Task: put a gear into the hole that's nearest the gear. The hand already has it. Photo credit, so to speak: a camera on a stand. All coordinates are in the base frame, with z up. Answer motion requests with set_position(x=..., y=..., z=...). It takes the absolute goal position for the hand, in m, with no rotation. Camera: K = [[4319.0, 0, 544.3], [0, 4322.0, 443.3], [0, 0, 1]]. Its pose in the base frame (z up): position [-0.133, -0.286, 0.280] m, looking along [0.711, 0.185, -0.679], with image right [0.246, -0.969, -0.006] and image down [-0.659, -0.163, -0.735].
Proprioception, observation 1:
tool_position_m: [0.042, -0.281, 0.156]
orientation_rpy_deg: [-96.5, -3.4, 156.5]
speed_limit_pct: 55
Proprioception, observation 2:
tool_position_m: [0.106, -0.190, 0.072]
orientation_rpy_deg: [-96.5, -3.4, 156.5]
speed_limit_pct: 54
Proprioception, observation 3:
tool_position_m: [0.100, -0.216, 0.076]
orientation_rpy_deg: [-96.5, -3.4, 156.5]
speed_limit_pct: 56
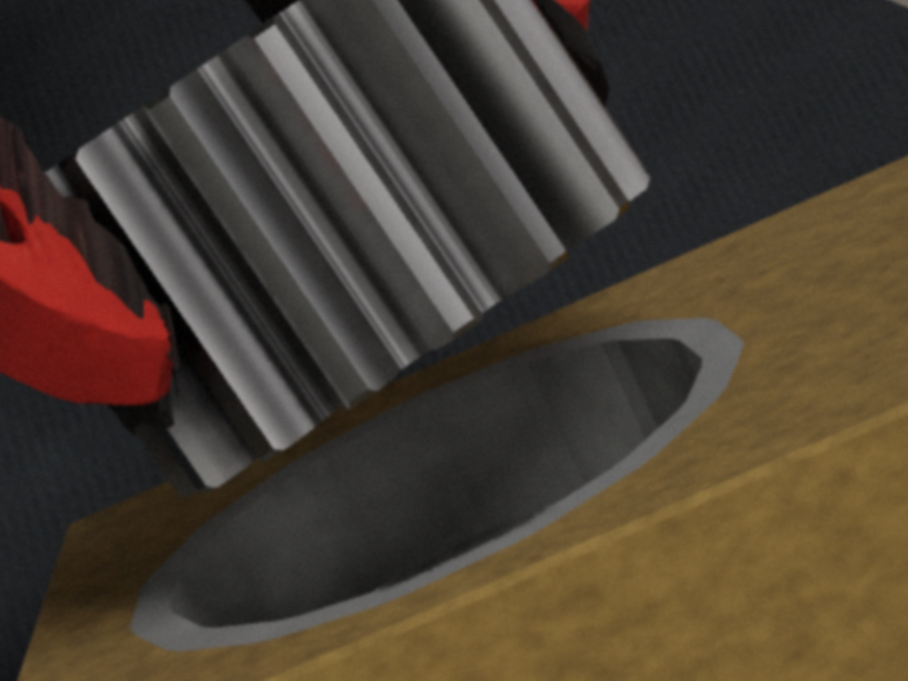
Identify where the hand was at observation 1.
[0.042, -0.281, 0.156]
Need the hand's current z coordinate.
0.076 m
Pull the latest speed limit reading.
56%
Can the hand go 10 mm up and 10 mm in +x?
set_position(x=0.110, y=-0.216, z=0.086)
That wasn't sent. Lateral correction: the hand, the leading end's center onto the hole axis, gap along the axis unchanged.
set_position(x=0.100, y=-0.213, z=0.074)
